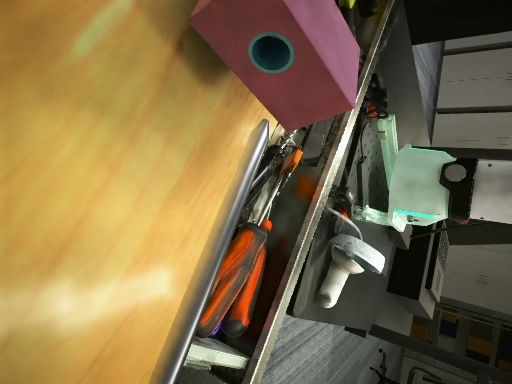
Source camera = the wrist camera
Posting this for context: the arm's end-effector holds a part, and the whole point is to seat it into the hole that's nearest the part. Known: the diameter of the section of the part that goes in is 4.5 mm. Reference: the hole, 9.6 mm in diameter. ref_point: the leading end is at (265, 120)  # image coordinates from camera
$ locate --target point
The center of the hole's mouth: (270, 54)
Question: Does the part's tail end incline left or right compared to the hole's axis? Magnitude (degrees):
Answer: left, 6°
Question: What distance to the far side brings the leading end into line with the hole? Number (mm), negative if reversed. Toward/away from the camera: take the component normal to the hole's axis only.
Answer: -0.9
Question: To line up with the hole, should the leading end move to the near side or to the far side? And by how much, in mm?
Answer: near side, 0.9 mm
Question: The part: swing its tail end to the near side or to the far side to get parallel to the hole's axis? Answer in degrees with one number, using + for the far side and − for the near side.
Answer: -10
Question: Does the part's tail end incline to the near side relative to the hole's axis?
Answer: no
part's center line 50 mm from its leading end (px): (167, 362)
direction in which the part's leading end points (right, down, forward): [0.34, -0.88, 0.33]
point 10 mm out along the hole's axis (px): (262, 81)
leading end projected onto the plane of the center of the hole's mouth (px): (282, 60)
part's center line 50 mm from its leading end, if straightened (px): (195, 380)
